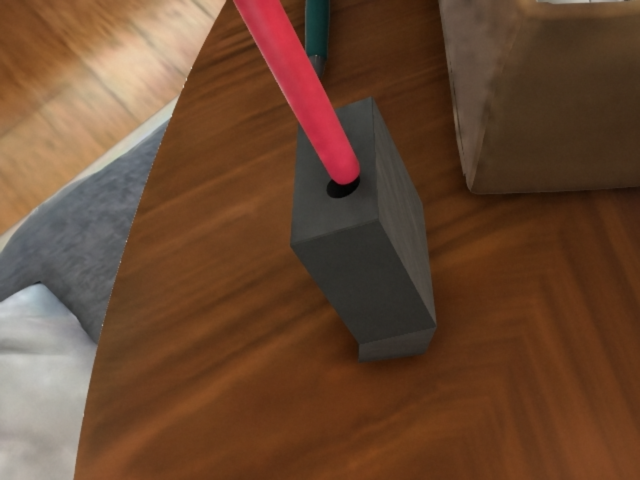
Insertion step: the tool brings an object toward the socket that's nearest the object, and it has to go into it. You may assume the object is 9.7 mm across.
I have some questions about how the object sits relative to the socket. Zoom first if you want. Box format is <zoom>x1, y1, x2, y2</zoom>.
<zoom>260, 70, 430, 240</zoom>
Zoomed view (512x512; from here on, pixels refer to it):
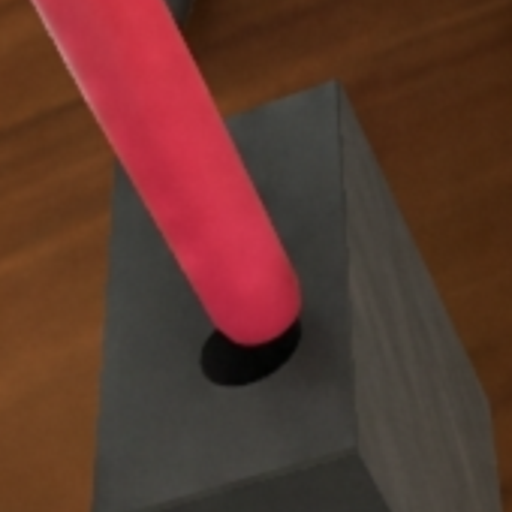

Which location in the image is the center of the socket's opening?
[250, 345]

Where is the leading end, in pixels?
[266, 321]

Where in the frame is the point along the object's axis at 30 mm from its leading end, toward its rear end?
[137, 76]

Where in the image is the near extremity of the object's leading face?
[279, 345]

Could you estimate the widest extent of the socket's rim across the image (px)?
110 px

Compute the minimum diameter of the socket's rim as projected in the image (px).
70 px

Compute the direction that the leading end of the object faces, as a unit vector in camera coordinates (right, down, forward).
[0.39, 0.63, 0.67]

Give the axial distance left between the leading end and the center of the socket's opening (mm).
1.3 mm

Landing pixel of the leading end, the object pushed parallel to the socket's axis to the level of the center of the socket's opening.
[271, 331]

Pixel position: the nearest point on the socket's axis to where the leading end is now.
[245, 336]
